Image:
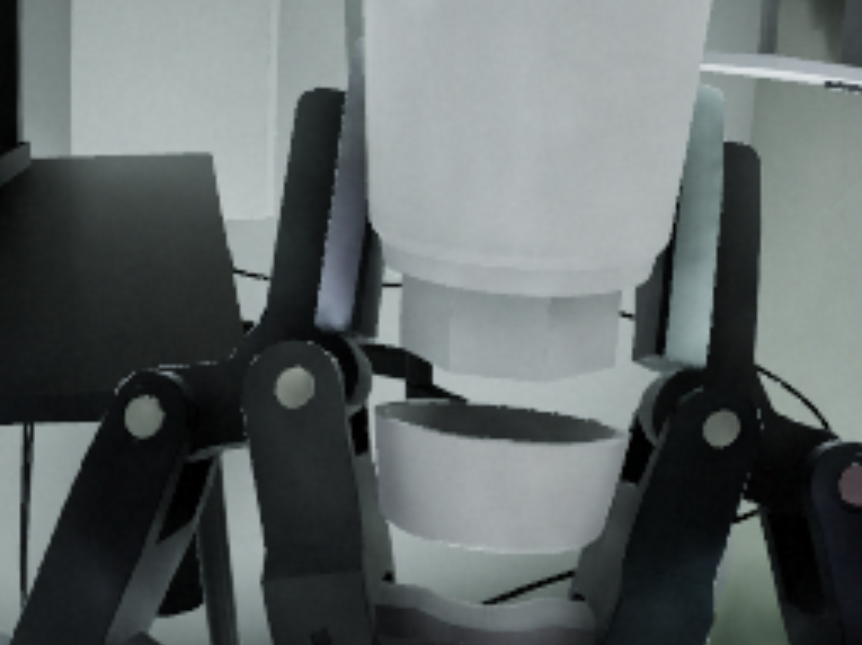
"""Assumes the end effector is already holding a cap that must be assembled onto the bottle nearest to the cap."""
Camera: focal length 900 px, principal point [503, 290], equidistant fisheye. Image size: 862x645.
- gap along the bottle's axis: 1.00 cm
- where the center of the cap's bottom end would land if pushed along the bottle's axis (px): [506, 346]

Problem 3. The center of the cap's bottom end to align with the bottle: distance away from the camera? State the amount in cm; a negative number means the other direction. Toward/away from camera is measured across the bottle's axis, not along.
+0.16
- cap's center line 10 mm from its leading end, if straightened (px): [497, 490]
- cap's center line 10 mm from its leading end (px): [493, 496]
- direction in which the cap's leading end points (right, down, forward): [0.10, -1.00, 0.00]

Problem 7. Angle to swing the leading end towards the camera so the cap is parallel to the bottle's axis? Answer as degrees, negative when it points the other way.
+15

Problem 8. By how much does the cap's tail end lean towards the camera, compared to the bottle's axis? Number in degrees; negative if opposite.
+15
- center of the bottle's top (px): [511, 343]
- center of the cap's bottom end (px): [501, 420]
